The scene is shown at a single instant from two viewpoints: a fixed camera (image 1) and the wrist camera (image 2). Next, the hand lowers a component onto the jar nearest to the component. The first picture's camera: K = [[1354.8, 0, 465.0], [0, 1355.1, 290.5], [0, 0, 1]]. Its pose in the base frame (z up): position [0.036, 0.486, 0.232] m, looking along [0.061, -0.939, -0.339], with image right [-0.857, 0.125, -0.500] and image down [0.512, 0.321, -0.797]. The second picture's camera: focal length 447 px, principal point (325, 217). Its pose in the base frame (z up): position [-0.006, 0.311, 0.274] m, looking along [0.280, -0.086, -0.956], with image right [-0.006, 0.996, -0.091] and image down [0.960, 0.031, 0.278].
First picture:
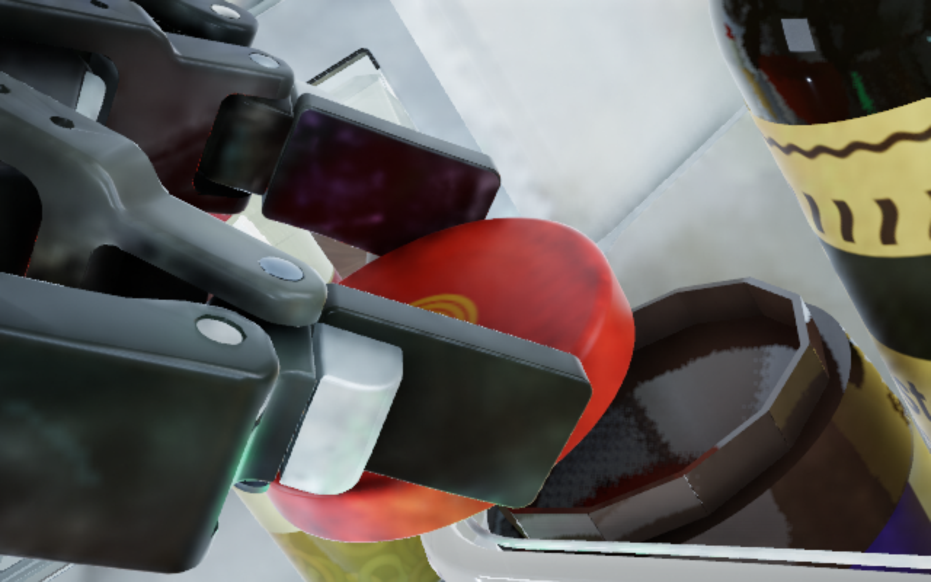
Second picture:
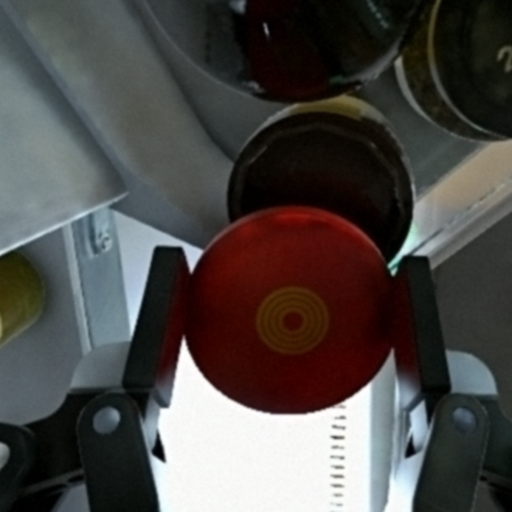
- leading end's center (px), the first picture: (444, 390)
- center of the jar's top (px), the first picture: (637, 387)
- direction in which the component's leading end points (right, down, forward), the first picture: [0.41, 0.76, 0.50]
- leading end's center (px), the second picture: (292, 305)
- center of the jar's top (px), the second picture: (316, 213)
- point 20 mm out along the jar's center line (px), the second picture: (308, 232)
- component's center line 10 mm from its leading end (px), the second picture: (292, 319)
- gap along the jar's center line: 13.7 mm
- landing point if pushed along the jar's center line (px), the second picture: (298, 287)
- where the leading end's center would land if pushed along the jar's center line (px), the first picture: (487, 455)
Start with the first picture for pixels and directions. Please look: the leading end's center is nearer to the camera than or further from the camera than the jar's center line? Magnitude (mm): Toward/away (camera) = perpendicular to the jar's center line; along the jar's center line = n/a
further, 7.4 mm
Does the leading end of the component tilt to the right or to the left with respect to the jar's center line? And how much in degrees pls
left, 3 degrees
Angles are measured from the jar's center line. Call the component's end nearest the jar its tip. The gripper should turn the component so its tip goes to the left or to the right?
So the tip goes to the right.
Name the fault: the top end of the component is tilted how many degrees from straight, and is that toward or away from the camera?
10 degrees toward the camera
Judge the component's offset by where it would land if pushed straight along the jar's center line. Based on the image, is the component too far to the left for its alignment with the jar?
Yes
